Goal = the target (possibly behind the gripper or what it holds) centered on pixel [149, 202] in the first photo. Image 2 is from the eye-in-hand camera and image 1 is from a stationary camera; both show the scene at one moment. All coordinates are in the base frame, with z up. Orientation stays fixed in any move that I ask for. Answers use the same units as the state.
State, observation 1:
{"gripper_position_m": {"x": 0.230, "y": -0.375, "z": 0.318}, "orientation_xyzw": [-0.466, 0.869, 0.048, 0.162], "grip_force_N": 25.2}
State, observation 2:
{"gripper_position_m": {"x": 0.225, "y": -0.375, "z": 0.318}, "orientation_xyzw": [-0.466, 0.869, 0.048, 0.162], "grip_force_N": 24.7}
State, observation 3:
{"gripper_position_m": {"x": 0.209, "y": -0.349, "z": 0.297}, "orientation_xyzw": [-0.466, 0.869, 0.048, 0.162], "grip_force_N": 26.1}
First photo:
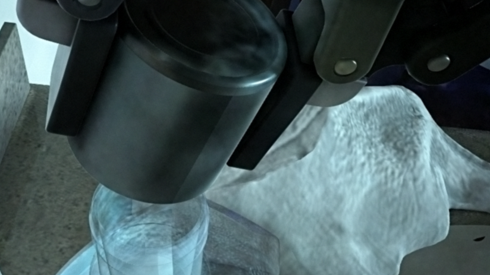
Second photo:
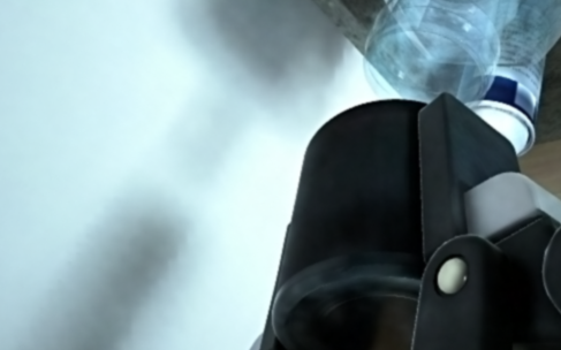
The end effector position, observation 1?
{"x": 0.230, "y": -0.375, "z": 0.318}
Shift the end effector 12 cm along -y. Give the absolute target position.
{"x": 0.209, "y": -0.469, "z": 0.297}
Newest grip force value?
26.1 N
